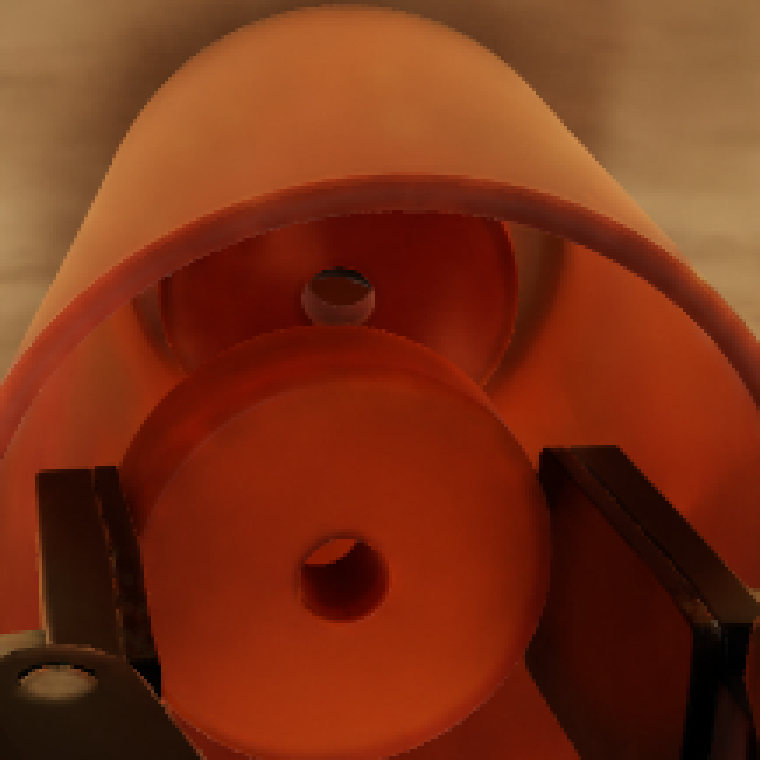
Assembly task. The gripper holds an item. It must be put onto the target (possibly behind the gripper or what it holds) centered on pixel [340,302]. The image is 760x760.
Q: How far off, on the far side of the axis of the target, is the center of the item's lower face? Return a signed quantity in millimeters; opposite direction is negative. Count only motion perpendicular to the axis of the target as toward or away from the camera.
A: 3.9

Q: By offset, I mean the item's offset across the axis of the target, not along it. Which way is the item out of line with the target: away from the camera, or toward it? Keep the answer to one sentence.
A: It is out of line away from the camera.

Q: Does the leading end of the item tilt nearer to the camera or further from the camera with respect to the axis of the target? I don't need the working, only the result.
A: further

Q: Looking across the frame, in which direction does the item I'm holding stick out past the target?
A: To the left.

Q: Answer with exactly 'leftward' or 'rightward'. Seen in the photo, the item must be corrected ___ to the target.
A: rightward

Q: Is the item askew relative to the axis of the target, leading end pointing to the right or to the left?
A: left

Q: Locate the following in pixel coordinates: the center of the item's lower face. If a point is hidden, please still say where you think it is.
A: [318, 526]

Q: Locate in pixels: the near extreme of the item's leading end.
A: [298, 321]

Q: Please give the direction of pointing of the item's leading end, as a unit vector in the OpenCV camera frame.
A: [0.00, -0.38, 0.93]

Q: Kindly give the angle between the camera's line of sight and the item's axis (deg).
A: 26

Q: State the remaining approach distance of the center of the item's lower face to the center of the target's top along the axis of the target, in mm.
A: 37.0 mm

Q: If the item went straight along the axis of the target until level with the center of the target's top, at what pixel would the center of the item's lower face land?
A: [308, 338]
